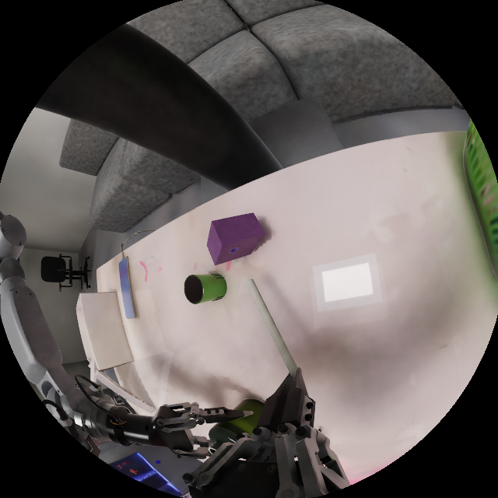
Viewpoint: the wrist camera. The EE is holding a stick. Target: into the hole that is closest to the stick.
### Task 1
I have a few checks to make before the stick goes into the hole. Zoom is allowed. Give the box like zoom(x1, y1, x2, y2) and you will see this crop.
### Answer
zoom(190, 230, 290, 330)
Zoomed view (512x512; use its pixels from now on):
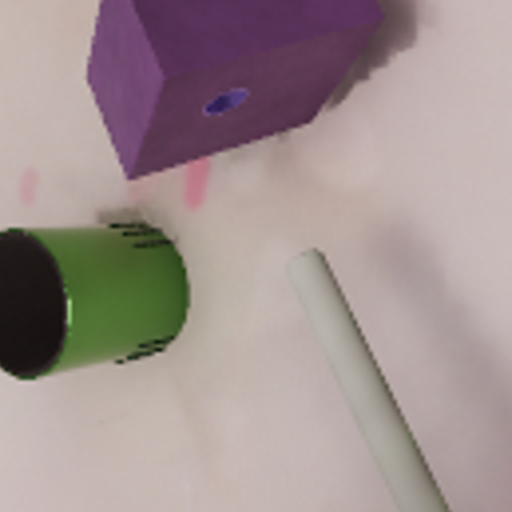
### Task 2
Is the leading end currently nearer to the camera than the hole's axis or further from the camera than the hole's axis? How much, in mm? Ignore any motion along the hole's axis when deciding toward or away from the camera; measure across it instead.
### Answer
Can't tell exactly from this view: somewhere between 6.0 mm nearer and 4.0 mm further. I'd look again from closer, or from another side.
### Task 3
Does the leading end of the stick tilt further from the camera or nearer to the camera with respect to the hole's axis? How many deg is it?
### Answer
11.0° further
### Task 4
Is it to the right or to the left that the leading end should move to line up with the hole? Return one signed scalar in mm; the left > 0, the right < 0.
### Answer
0.7
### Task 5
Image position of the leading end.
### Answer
(303, 259)
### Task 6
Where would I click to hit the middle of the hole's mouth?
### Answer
(225, 102)
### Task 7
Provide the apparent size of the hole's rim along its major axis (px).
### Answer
45
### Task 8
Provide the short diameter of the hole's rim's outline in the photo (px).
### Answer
16
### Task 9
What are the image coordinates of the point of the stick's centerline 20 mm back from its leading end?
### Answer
(347, 353)
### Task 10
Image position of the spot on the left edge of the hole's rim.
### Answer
(205, 111)
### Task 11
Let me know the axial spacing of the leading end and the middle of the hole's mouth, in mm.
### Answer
34.2
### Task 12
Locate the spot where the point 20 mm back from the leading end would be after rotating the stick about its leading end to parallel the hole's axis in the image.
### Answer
(349, 356)
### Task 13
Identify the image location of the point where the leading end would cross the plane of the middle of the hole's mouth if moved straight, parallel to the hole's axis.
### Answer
(229, 103)
